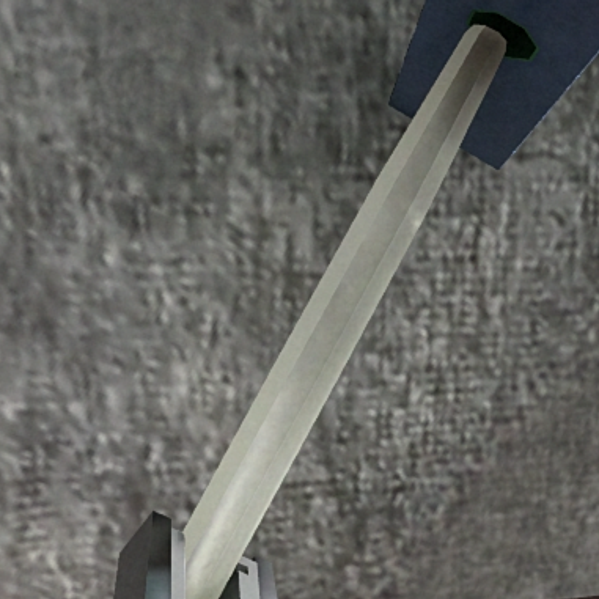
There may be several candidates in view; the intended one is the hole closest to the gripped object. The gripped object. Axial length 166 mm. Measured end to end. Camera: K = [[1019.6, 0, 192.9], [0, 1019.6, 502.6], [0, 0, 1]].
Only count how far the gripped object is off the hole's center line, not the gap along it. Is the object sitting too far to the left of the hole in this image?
Yes

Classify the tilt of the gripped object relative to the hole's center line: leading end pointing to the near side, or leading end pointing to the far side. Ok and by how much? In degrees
5° to the near side

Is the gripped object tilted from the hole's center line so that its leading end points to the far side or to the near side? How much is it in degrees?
5° to the near side

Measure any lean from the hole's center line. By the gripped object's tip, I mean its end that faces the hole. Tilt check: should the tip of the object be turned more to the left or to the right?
right

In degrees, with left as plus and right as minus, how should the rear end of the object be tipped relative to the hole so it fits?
+3°

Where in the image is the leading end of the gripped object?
(489, 35)

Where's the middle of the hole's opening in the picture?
(502, 35)

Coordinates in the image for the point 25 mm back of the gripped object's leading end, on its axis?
(408, 183)

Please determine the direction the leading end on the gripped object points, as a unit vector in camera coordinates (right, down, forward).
[0.46, -0.87, -0.18]

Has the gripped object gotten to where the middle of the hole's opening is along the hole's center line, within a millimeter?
yes

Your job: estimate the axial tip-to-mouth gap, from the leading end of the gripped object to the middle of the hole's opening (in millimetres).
0.8

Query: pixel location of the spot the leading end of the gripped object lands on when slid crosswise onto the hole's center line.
(499, 40)

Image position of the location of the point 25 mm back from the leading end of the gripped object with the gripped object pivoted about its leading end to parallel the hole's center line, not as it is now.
(403, 175)

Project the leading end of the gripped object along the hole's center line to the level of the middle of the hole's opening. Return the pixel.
(492, 30)
